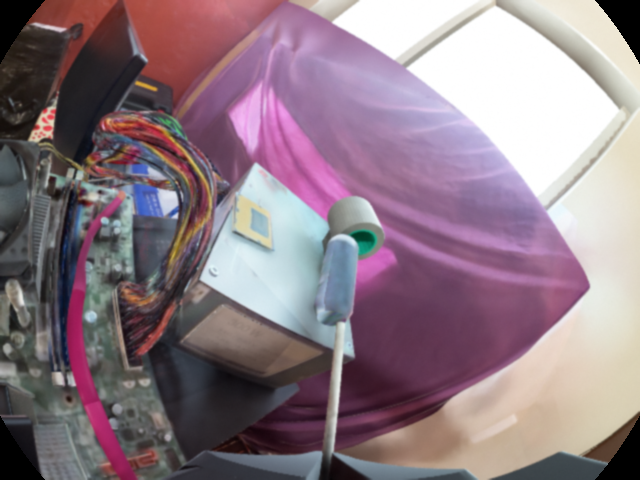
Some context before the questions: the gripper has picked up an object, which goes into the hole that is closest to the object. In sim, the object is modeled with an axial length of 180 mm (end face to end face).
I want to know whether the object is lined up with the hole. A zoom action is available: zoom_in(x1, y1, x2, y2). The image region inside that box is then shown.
zoom_in(280, 190, 430, 340)
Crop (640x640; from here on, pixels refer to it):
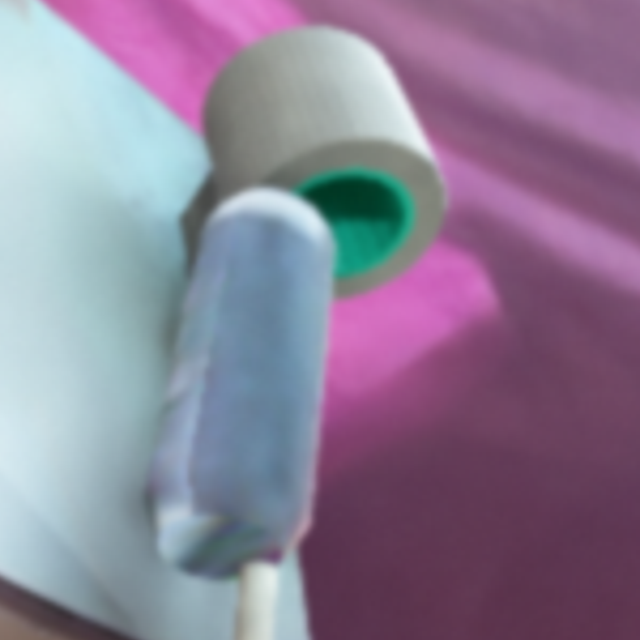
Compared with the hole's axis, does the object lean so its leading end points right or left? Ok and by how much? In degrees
right, 14°
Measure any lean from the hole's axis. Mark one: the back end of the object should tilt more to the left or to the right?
right
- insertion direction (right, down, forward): [-0.13, -0.67, 0.74]
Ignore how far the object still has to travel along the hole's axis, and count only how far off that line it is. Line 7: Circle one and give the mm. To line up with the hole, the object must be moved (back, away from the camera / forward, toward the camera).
Back, away from the camera, 7 mm
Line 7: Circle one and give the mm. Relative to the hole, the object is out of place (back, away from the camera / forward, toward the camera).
Forward, toward the camera, 7 mm
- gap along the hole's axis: 0.2 cm
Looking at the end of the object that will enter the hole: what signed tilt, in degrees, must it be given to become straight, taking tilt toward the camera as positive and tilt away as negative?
7°
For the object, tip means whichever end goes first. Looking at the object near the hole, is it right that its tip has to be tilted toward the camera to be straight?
Yes
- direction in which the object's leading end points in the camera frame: [0.14, -0.64, 0.76]
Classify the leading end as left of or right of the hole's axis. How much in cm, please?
left, 1.2 cm
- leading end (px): (270, 227)
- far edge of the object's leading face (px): (283, 267)
